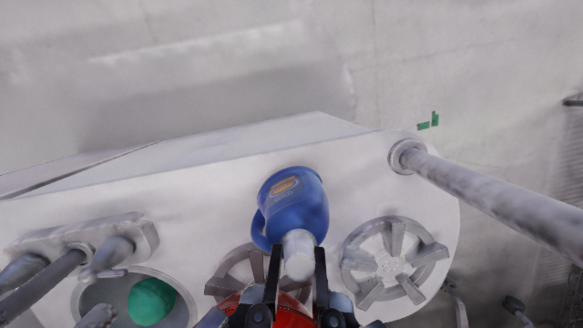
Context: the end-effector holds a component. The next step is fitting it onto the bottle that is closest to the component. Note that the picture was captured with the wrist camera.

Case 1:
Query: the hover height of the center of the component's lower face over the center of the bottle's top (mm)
2.8 mm
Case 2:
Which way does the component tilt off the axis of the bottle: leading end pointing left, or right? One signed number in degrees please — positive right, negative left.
1
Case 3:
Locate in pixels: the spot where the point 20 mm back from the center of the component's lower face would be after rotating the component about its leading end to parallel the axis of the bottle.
[301, 267]
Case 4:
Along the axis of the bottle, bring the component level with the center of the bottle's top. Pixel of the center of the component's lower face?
[298, 242]
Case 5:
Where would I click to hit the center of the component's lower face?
[298, 245]
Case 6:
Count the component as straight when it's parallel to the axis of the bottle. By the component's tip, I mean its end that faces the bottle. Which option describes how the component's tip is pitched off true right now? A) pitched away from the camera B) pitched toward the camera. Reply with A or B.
A
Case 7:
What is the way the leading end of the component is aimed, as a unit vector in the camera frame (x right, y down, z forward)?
[-0.02, -0.19, 0.98]
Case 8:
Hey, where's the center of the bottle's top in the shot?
[298, 242]
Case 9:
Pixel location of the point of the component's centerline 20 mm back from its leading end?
[300, 264]
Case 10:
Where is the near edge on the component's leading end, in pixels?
[296, 228]
